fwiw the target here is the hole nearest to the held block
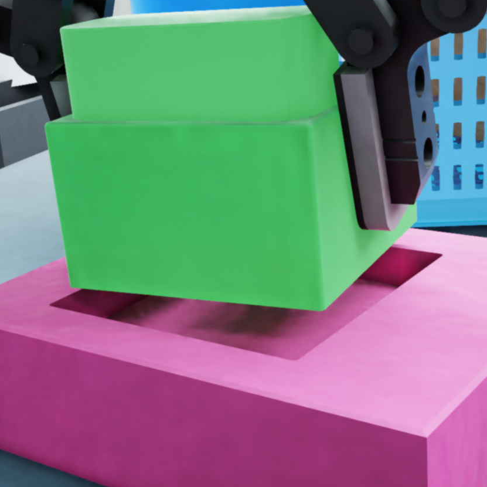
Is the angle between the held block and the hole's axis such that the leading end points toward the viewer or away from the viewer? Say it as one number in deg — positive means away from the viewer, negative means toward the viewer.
-1
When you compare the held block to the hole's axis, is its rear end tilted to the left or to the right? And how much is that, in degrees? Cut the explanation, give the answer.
Left, 1°
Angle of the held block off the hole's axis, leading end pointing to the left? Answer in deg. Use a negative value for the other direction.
-1
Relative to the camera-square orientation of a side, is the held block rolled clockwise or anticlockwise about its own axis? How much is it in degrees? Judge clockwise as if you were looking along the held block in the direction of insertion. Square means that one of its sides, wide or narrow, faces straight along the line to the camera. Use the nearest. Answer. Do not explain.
Clockwise, 28°
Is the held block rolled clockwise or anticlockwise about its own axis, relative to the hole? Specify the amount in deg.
Anticlockwise, 9°
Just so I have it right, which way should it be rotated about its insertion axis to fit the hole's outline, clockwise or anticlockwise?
Clockwise
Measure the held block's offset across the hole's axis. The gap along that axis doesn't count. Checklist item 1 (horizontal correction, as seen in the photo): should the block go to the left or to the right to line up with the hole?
Left
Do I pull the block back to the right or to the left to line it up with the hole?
left
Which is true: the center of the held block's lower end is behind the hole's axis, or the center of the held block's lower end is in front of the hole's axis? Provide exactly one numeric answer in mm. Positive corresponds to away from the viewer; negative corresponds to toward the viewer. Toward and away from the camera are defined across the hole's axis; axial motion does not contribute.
+2.9
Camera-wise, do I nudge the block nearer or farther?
nearer
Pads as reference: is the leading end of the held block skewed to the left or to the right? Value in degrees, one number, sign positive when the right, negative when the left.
0
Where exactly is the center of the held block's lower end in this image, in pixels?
(252,251)
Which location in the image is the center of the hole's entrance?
(251,279)
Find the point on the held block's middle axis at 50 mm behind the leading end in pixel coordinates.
(231,38)
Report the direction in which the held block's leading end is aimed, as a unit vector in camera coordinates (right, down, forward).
[0.09, 0.94, 0.32]
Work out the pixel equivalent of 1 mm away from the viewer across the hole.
1.5
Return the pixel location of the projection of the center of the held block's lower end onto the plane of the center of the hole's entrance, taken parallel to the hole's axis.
(254,274)
